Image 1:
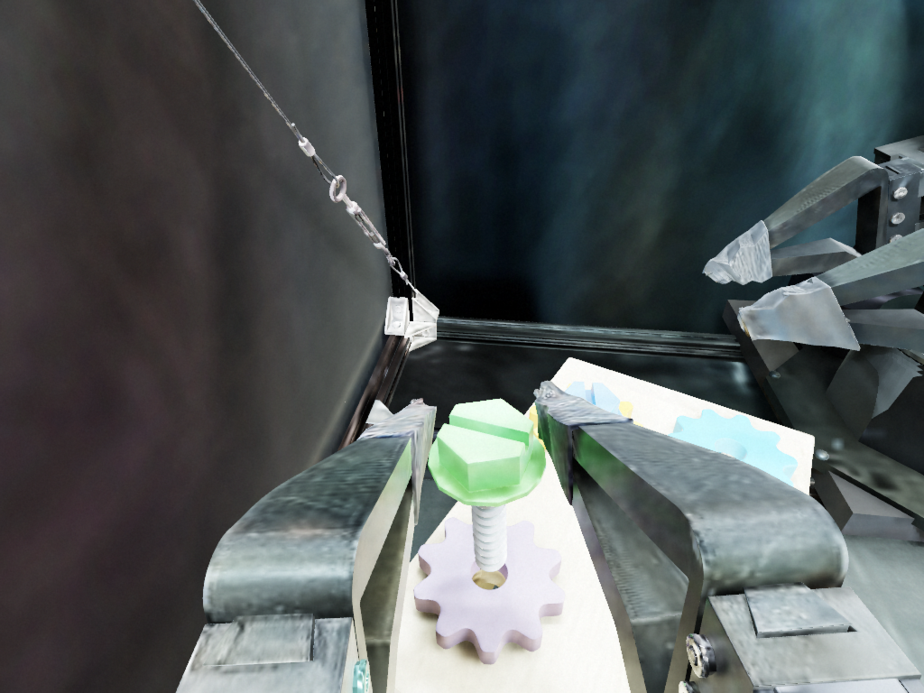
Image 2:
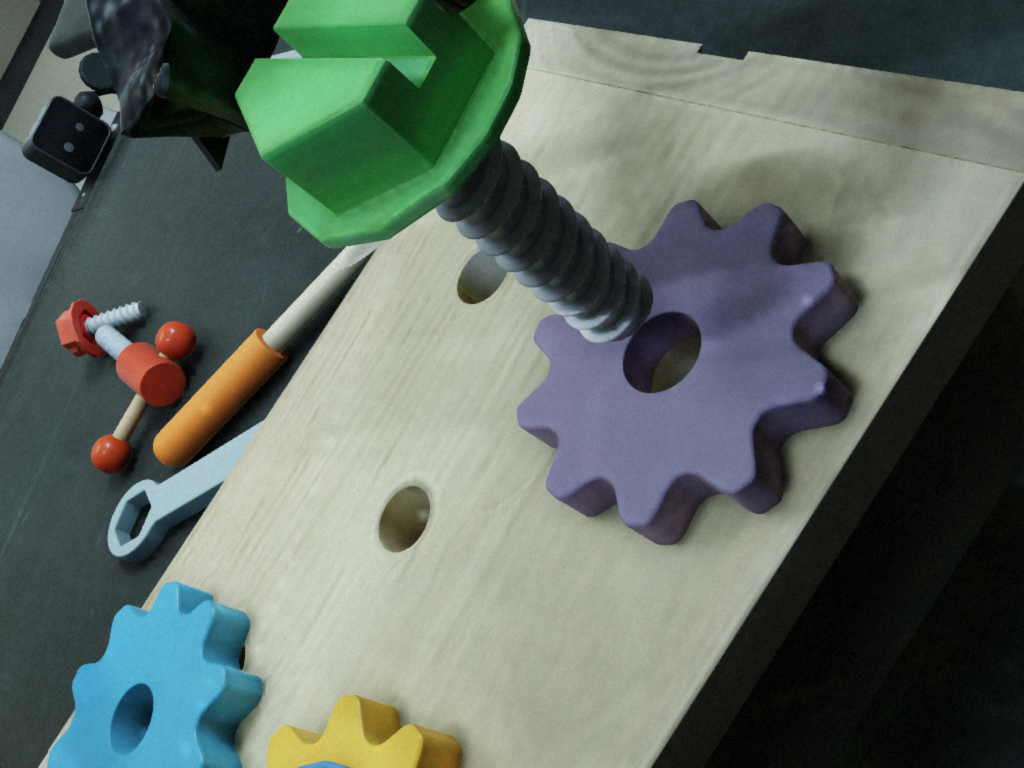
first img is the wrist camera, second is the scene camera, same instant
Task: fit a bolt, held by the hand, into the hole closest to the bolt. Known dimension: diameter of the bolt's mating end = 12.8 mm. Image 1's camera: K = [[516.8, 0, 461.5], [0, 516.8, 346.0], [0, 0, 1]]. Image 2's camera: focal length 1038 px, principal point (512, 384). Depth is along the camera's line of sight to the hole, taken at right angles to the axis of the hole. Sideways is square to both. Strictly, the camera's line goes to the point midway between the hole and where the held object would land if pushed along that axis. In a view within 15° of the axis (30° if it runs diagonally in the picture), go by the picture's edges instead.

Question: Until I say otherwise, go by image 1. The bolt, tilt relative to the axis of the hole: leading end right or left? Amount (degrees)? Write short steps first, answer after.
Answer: Leading end at (490, 558)
50 mm back along its center line: (486, 454)
If it were straight, that would be at (494, 455)
The difference has a component of 7.5 px left
At about 3.5 px/mm, that's 7.5 / 3.5 = 2.1 mm
Its back end leans asin(2.1 / 50) = 2° that way, so its leading end points right
Answer: right, 2 deg

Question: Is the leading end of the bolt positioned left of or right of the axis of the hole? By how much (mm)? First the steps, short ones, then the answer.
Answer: Leading end at (490, 558), hole at (489, 571)
Gap along the axis ≈ 10.9 mm
Pushed straight in, it lands at (490, 576)
Its miss has a component of 1.2 px right
Scale that way ≈ 2.83 px/mm
Offset = 1.2 / 2.83 = 0.4 mm
Answer: right, 0.4 mm

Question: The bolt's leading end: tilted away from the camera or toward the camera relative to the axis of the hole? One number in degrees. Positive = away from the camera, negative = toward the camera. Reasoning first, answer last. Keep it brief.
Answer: If it were straight, the bolt would be seen about 33° from end-on
It's seen about 34° from end-on
Its back end leans 34 - 33 = 1° away from the camera, so its leading end points toward the camera
Answer: -1

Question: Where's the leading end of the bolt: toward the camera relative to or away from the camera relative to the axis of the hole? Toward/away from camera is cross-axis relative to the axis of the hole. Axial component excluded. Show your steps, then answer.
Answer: Image 1: leading end at (490, 558), hole at (489, 571)
Image 2: leading end at (620, 307), hole at (660, 351)
Let g be the gap along the axis, d the offset away from image 1's camera, and s the offset to the right in image 1
s ≈ 0.4 mm
In image 1 it looks 4.2 mm out along the axis: 0.53 g + 0.85 d = 4.2
In image 2 it looks 8.4 mm out along the axis: 0.68 g - 0.46 d + 0.57 s = 8.4
Solving: g = 10.8 mm, d = -1.8 mm
Answer: toward

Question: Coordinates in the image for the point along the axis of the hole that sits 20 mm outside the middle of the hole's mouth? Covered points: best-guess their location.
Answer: (490, 537)

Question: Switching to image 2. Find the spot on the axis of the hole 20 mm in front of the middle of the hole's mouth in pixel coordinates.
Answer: (584, 287)

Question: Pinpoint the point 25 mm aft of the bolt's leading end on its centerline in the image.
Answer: (519, 214)

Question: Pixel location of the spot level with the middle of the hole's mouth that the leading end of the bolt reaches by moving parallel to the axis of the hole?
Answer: (660, 341)

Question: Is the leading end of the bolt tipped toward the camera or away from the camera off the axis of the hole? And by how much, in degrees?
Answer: away, 2 deg

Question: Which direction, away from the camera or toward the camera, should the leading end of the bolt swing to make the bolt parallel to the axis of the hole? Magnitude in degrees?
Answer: toward, 2 deg
